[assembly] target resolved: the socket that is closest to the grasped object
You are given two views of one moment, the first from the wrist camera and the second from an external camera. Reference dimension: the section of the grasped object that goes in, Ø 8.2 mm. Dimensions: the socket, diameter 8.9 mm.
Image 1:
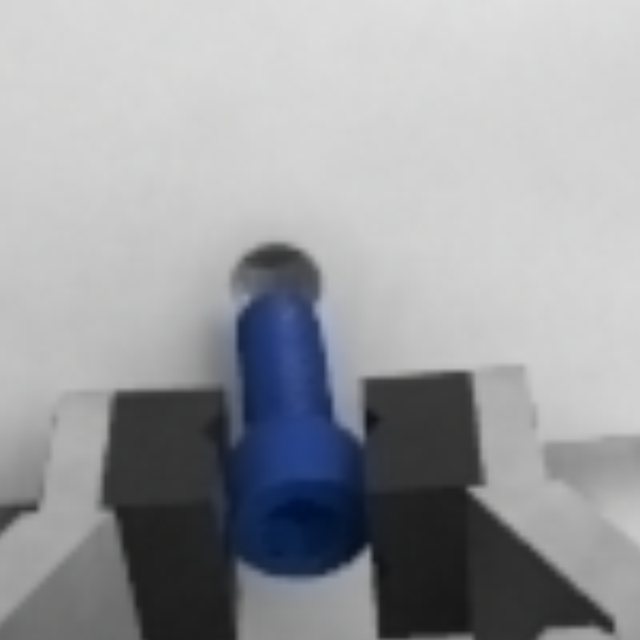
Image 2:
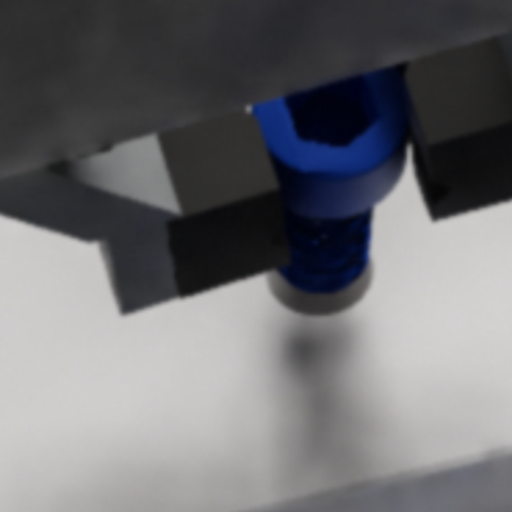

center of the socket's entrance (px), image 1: [275, 287]
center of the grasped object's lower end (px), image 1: [278, 324]
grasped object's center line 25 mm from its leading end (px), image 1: [300, 506]
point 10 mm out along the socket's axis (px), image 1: [281, 333]
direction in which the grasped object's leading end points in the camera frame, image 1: [-0.10, -0.65, 0.75]
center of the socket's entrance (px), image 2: [319, 271]
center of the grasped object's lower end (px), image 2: [320, 252]
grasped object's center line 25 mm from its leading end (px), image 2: [330, 122]
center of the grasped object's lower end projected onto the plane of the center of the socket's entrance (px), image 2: [322, 286]
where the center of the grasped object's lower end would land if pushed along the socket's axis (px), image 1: [275, 302]
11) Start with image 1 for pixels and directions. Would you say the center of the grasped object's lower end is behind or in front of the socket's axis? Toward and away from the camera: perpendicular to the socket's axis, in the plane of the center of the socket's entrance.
behind
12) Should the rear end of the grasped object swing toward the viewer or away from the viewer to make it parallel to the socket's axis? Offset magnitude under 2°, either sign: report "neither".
toward
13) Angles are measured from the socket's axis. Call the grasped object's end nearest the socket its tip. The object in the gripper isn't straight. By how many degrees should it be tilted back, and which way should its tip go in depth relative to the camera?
12°, tip away from the camera
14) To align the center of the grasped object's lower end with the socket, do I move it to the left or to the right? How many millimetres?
0 mm
